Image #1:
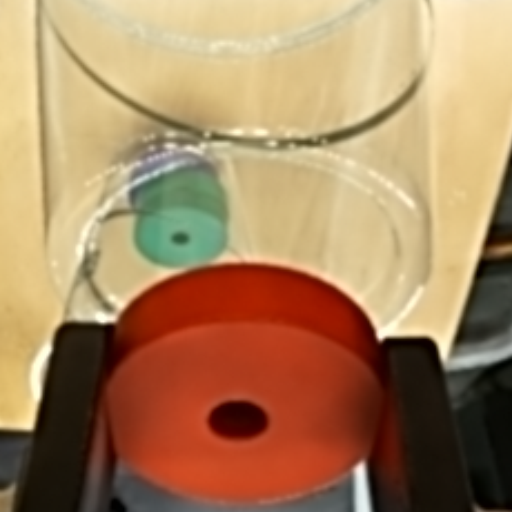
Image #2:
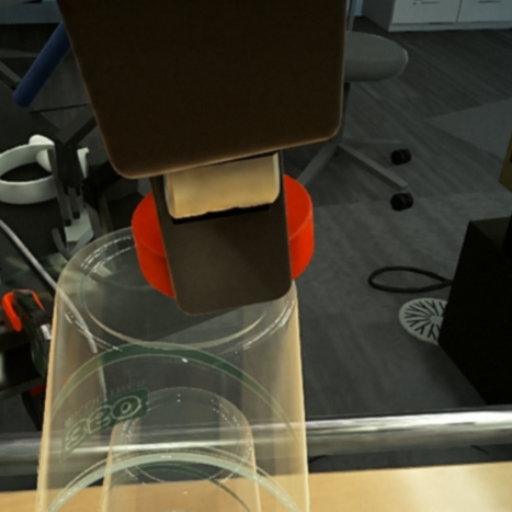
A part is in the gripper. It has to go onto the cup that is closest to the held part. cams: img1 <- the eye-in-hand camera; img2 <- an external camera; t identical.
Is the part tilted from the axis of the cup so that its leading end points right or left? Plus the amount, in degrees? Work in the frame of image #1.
Right, 1.3°
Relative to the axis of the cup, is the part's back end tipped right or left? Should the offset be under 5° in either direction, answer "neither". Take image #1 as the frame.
neither
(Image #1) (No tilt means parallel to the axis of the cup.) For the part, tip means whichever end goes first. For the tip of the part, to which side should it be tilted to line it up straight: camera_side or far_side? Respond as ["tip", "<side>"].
["tip", "camera_side"]
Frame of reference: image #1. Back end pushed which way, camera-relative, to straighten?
Away from the camera.
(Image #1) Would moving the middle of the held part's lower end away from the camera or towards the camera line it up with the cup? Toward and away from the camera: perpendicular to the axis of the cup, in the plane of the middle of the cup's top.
Towards
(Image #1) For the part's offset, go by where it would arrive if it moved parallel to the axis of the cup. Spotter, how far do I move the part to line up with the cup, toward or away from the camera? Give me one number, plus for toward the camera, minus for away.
+10.3 mm
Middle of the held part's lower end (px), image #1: (243, 363)
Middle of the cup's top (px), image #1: (241, 259)
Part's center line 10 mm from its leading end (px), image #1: (243, 419)
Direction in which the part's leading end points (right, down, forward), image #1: [0.00, -0.48, 0.88]
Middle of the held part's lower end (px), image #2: (226, 249)
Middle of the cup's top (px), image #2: (177, 289)
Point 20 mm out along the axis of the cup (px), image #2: (178, 208)
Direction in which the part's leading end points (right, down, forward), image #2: [0.12, 0.81, 0.57]
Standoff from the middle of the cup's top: 0.97 cm
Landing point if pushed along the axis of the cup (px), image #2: (223, 286)
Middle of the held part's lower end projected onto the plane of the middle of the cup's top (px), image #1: (241, 306)
